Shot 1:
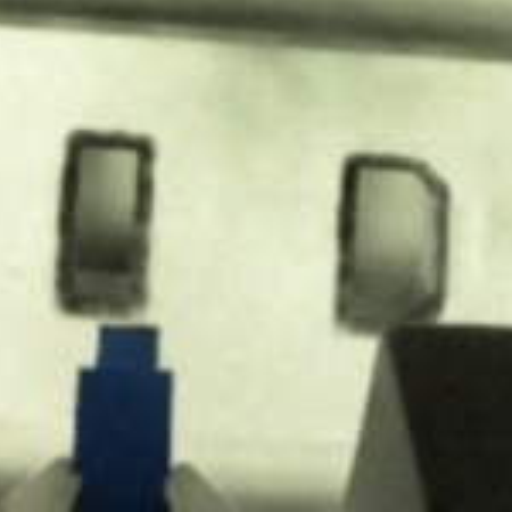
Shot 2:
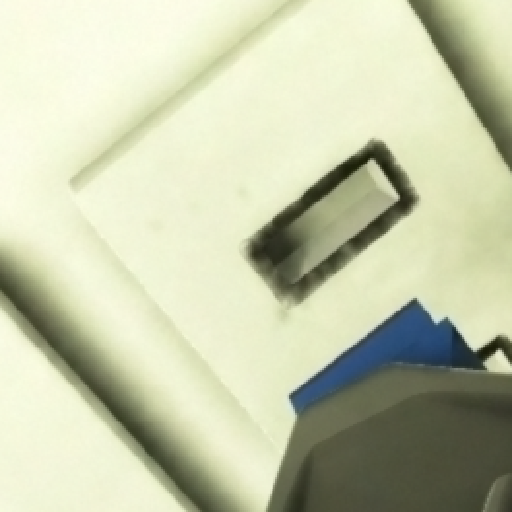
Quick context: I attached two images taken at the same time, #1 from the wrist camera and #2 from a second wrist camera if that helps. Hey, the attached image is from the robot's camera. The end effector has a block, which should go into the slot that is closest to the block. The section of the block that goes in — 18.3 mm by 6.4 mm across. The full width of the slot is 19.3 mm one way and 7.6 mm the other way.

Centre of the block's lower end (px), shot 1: (128, 406)
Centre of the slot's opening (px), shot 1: (104, 224)
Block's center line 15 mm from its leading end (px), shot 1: (122, 493)
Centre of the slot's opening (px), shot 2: (331, 223)
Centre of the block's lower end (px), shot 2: (366, 366)
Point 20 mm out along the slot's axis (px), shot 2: (382, 262)
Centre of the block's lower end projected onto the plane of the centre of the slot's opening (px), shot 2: (295, 292)
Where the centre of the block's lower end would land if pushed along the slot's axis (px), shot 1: (134, 301)

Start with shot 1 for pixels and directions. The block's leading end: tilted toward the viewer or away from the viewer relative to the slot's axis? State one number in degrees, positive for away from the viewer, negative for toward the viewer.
-7

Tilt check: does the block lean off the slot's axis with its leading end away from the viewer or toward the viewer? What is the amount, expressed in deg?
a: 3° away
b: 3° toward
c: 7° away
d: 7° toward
d

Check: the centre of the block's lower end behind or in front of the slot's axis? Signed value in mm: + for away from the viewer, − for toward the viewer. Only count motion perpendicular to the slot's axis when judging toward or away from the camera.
+9.3

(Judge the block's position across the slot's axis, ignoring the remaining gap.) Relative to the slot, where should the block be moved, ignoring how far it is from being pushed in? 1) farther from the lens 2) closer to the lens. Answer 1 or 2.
2

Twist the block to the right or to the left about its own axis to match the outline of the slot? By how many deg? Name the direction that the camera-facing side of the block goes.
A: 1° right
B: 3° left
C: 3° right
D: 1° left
C

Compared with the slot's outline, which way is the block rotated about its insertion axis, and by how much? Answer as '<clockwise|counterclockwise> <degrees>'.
counterclockwise 3
